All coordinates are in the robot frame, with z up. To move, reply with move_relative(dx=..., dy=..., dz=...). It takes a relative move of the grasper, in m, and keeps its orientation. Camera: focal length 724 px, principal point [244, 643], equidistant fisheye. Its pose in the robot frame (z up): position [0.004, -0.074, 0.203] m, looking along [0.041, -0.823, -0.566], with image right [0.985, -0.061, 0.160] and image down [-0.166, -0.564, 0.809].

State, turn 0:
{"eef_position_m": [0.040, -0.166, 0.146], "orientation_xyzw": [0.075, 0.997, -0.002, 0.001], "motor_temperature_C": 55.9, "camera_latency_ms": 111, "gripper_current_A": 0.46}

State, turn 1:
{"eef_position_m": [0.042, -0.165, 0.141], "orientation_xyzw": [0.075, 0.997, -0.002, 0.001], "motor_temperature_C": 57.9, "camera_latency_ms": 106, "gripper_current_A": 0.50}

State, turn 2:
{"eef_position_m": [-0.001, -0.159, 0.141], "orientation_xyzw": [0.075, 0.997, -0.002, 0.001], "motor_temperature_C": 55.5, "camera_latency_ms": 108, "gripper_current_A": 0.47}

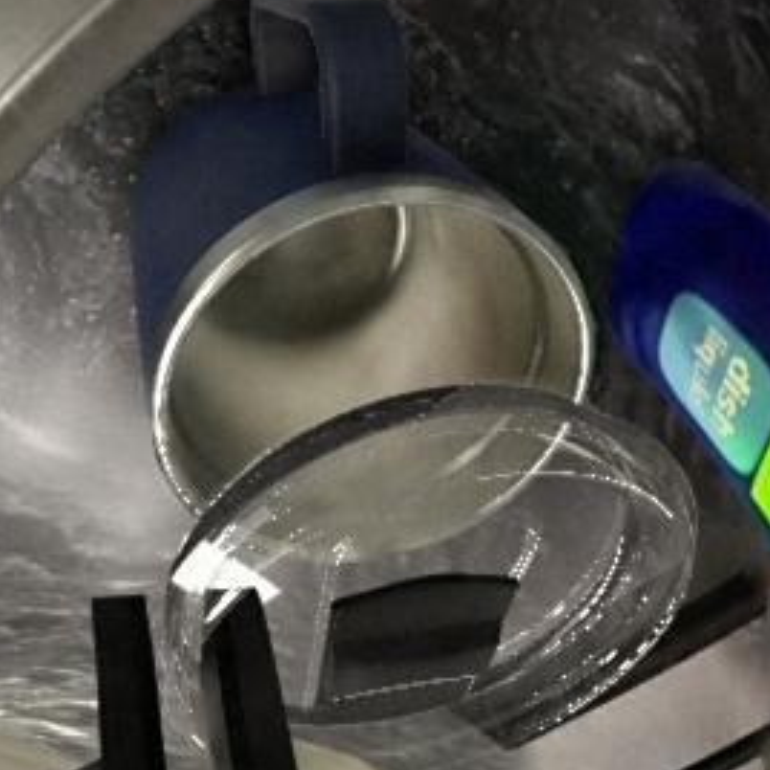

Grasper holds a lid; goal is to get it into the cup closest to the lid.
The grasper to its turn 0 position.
move_relative(dx=0.041, dy=-0.007, dz=0.005)
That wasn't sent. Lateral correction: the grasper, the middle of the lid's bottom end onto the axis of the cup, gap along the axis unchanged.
move_relative(dx=0.006, dy=0.007, dz=0.000)
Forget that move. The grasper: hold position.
move_relative(dx=0.000, dy=0.000, dz=0.000)
